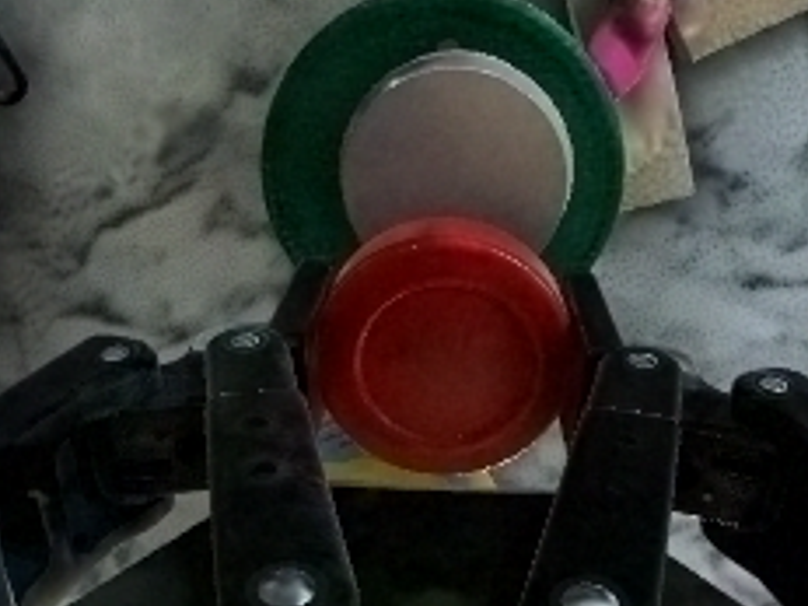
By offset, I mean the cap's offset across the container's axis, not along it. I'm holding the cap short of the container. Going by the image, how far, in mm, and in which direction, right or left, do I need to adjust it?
1.8 mm, right
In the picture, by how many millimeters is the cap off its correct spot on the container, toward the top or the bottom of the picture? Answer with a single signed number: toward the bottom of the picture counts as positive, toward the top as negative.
+27.0 mm
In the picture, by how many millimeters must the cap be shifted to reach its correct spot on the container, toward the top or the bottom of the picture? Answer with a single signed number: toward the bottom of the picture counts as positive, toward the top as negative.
-27.0 mm
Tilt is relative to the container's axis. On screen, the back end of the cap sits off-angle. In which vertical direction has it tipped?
Down
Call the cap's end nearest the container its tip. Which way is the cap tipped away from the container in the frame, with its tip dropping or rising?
rising
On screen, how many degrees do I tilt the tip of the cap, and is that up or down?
5°, down
